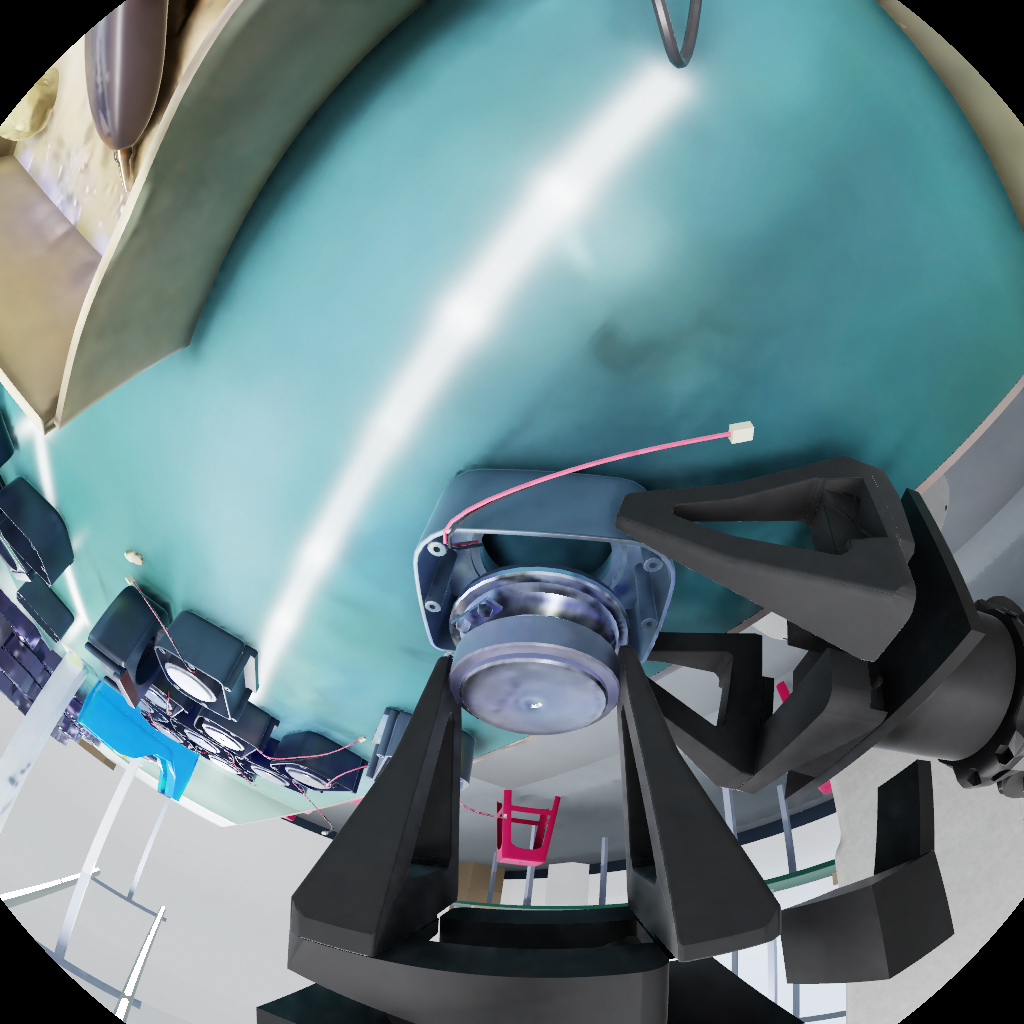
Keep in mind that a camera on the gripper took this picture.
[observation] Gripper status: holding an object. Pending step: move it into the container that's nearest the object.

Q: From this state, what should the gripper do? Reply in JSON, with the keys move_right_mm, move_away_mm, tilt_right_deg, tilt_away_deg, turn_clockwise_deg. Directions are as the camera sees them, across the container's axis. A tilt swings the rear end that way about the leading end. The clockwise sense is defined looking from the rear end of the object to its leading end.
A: {"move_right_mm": -0.1, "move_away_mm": 0.1, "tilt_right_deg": 0, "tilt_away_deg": 2, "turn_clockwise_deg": 0}
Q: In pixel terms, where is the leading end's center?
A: (539, 628)
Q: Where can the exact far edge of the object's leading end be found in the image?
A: (534, 677)
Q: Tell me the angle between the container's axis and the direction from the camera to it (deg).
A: 49°
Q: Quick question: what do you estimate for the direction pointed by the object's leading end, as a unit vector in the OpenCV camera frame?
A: [0.11, -0.56, 0.82]
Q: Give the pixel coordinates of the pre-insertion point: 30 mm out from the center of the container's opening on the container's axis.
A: (533, 690)
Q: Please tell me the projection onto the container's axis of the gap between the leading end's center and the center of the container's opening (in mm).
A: 8.7 mm
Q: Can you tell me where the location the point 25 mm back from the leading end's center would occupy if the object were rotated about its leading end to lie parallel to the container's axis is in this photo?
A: (532, 701)
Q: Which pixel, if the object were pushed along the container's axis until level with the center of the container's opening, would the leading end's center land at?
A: (541, 607)
